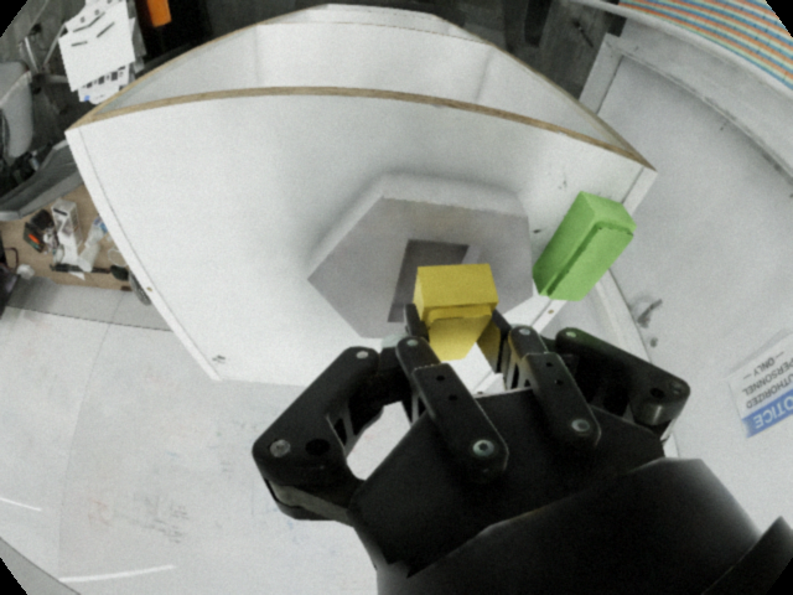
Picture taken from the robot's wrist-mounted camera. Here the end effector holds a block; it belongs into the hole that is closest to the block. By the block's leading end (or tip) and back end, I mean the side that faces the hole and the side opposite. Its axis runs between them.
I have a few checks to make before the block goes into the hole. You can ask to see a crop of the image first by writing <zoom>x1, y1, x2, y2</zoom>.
<zoom>350, 170, 540, 360</zoom>
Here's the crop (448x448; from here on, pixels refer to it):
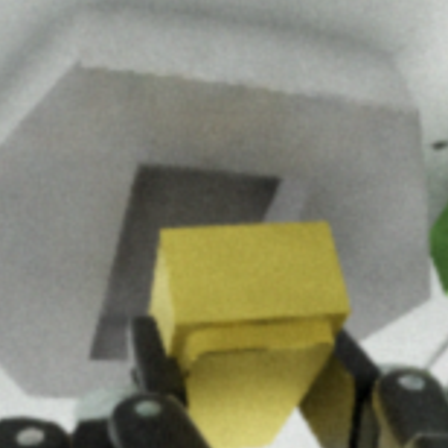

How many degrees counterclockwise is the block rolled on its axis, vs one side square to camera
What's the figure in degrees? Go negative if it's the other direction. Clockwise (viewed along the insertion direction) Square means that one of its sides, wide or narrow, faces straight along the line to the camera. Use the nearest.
-13.2

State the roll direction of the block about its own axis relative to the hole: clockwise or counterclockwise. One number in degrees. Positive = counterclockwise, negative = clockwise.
8.3

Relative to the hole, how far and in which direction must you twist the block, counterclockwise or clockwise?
Twist it 8.3° clockwise.

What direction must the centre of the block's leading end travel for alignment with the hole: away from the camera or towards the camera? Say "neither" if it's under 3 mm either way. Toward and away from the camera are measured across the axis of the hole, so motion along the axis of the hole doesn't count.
neither

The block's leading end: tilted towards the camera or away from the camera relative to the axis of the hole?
Towards

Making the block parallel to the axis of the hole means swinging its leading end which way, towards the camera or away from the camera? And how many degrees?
Away, 8.8°

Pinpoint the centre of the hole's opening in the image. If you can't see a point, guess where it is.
(188, 281)

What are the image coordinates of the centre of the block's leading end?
(221, 307)

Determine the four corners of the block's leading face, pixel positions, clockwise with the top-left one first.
(160, 228), (328, 220), (262, 362), (140, 371)

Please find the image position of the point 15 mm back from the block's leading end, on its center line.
(231, 370)

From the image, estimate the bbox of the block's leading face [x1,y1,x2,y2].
[140, 220, 328, 371]

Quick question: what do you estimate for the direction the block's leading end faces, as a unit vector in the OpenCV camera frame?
[-0.09, -0.88, 0.48]

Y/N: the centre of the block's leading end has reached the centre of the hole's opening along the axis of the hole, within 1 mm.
No

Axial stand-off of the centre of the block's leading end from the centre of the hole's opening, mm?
8.5 mm

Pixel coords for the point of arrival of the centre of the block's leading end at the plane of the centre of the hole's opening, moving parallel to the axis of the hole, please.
(216, 277)

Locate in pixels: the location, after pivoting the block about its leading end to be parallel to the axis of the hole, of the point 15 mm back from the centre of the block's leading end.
(229, 365)
